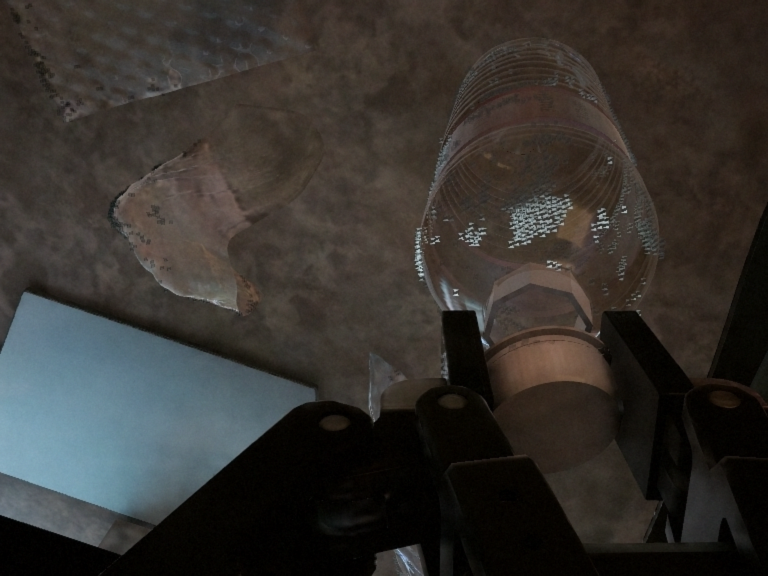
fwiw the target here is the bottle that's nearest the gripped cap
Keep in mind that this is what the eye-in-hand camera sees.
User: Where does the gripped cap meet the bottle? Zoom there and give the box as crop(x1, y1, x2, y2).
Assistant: crop(350, 200, 660, 510)
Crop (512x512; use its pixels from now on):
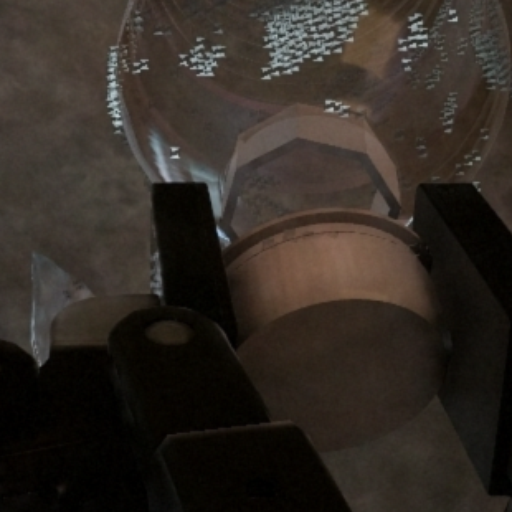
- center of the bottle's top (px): [308, 217]
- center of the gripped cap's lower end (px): [313, 296]
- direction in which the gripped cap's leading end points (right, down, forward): [-0.06, -0.62, 0.79]
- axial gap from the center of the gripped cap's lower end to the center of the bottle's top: 21.3 mm
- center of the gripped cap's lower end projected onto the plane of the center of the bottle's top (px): [311, 211]
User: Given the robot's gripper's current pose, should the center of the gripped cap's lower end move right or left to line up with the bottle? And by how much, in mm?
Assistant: 0.3 mm left
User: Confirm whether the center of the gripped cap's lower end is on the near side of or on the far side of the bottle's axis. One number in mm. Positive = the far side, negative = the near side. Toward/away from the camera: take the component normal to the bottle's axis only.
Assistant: -0.8
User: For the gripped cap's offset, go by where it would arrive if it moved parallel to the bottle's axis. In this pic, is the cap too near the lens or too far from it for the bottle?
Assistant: Too near
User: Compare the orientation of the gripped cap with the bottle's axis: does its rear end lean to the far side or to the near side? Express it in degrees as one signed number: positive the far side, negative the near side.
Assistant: 12.3
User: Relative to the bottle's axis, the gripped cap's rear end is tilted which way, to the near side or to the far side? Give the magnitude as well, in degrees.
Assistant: 12.3° to the far side
